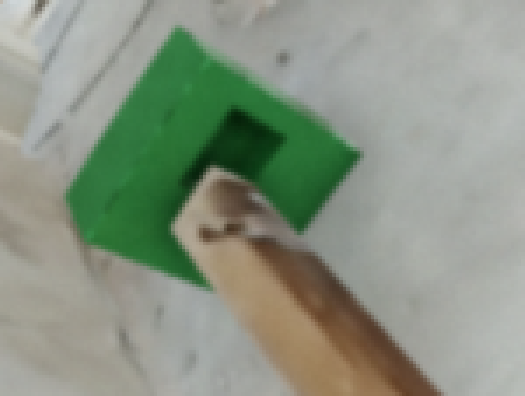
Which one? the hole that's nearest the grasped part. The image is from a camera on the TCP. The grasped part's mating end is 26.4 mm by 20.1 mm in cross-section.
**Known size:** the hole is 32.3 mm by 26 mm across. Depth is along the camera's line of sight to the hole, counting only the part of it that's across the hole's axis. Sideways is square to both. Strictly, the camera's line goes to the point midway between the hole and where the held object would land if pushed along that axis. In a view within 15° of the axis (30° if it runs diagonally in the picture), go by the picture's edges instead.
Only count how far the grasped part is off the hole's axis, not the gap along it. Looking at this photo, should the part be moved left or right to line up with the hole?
It should be moved right.
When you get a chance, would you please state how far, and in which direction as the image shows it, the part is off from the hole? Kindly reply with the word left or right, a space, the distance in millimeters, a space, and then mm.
left 15.2 mm
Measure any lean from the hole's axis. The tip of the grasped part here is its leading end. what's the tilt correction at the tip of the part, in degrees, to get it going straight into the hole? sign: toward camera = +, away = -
-3.4°
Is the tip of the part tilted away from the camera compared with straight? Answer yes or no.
no
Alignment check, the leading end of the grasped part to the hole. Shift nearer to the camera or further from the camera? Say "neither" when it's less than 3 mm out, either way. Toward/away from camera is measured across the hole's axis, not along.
nearer
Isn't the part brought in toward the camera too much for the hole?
No
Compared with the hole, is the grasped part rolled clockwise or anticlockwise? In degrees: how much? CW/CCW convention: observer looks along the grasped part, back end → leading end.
anticlockwise, 1.2 deg
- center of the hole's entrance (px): x=233, y=160
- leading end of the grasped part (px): x=211, y=205
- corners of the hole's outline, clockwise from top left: x=233, y=105, x=287, y=137, x=233, y=210, x=178, y=183
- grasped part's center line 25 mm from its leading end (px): x=241, y=245
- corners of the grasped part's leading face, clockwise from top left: x=211, y=164, x=253, y=184, x=212, y=242, x=169, y=226
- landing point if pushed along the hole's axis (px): x=208, y=200
